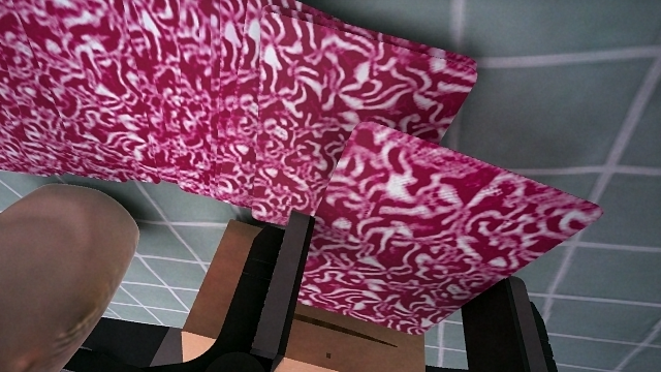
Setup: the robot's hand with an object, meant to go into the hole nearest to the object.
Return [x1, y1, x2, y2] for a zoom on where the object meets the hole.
[200, 42, 530, 372]
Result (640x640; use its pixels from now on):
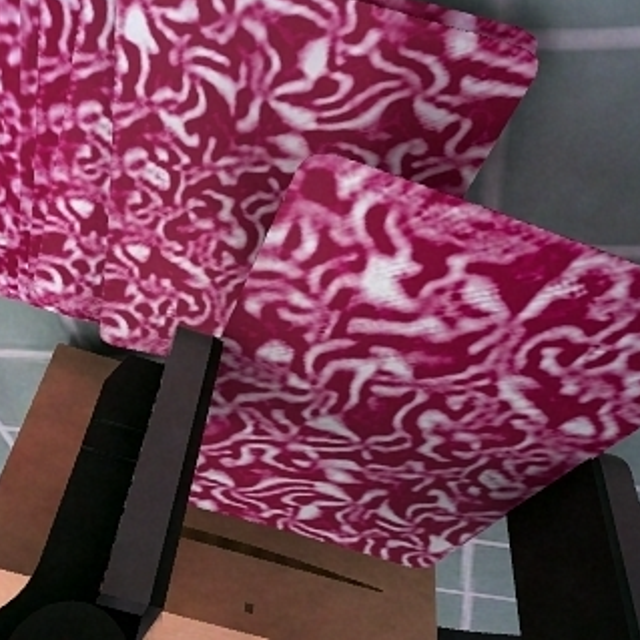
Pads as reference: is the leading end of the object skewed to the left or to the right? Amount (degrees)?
0.1° right
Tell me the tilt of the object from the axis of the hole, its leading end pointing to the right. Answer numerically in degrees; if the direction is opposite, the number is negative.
+0.1
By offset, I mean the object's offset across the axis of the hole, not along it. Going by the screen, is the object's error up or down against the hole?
The error is down on the screen.
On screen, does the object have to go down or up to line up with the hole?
Up
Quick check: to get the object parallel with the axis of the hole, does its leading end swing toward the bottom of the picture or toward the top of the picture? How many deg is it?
0.4° up
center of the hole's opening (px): [257, 552]
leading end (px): [290, 532]
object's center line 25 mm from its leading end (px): [338, 479]
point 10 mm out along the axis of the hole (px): [272, 536]
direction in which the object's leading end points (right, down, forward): [-0.29, 0.62, 0.73]
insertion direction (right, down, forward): [-0.29, 0.62, 0.73]
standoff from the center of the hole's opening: 0.0171 m
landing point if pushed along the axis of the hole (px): [263, 560]
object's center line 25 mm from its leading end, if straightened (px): [338, 481]
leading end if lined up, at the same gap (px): [283, 523]
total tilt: 0.5°
